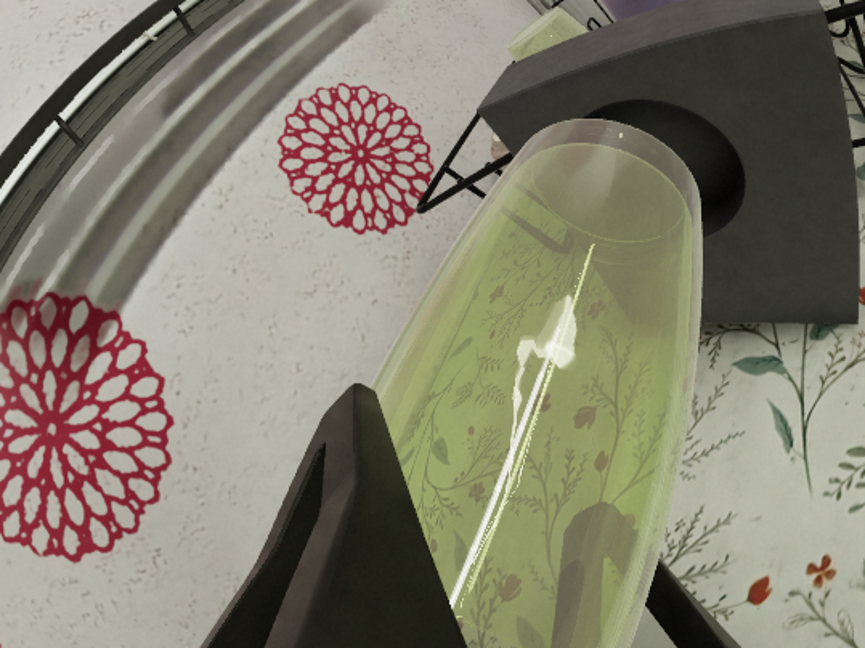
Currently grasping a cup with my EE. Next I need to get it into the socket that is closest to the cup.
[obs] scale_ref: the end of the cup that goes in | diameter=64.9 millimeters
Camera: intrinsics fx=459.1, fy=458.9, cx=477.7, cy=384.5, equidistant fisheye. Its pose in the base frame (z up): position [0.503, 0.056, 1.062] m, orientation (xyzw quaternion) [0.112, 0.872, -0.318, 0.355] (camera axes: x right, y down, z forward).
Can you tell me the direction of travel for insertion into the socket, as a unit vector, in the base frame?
[-0.46, -0.89, 0.00]
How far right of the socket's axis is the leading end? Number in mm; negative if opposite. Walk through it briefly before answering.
Leading end at (607, 189), socket at (652, 179)
Gap along the axis ≈ 25.4 mm
Pushed straight in, it lands at (620, 144)
Its miss has a component of 39.3 px left
Scale that way ≈ 2.77 px/mm
Offset = 39.3 / 2.77 = 14.2 mm
So: -14.2
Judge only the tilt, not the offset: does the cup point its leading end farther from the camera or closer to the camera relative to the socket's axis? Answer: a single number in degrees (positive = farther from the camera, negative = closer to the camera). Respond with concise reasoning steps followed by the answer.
Leading end at (607, 189)
50 mm back along its center line: (565, 322)
If it were straight, that would be at (567, 315)
The difference has a component of 7.1 px farther from the camera
At about 1.89 px/mm, that's 7.1 / 1.89 = 3.8 mm
Its rear end leans asin(3.8 / 50) = 4° that way, so its leading end points closer to the camera
So: -4
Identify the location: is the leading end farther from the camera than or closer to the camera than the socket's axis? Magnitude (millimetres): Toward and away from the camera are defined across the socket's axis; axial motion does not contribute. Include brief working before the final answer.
Leading end at (607, 189), socket at (652, 179)
Gap along the axis ≈ 25.4 mm
Pushed straight in, it lands at (620, 144)
Its miss has a component of 24.9 px closer to the camera
Scale that way ≈ 2.06 px/mm
Offset = 24.9 / 2.06 = 12.1 mm
So: 12.1 mm closer
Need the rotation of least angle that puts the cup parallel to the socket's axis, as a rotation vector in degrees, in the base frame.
[3, -1, 3]
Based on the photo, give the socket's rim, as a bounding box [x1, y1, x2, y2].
[563, 99, 745, 242]
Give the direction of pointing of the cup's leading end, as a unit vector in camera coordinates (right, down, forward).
[0.35, -0.90, 0.24]
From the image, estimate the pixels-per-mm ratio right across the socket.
2.7
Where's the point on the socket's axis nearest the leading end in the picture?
(642, 226)
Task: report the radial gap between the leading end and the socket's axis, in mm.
18.6
